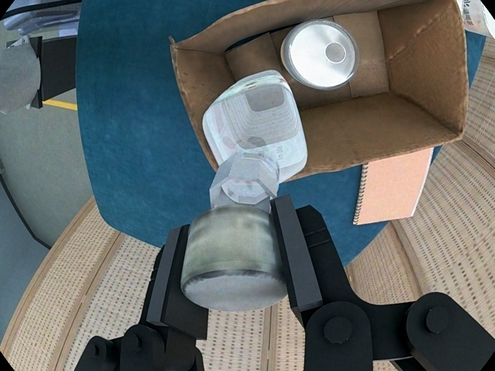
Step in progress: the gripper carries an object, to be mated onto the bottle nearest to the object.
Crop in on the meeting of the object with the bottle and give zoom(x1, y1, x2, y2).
zoom(150, 140, 330, 320)
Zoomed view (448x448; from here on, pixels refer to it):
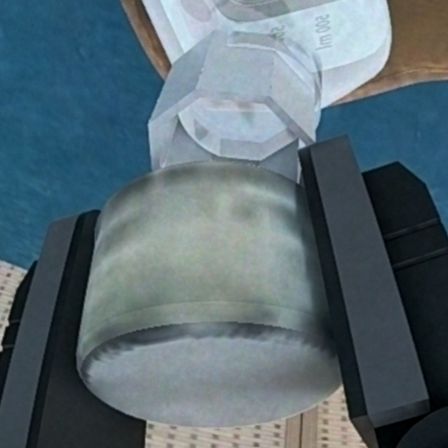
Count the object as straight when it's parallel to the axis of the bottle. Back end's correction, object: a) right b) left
b
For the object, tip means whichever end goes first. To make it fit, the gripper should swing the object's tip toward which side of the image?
Right
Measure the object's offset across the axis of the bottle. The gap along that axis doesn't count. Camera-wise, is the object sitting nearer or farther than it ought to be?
farther
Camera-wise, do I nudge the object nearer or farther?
nearer
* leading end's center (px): (212, 247)
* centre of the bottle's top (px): (229, 159)
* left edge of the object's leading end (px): (95, 236)
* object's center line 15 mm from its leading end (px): (214, 343)
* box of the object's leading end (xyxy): [95, 159, 329, 308]
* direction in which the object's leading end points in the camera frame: [-0.05, -0.59, 0.80]
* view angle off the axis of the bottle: 42°
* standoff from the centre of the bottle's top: 14 mm
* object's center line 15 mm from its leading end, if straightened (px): (195, 342)
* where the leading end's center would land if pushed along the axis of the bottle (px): (224, 179)
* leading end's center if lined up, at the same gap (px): (217, 227)
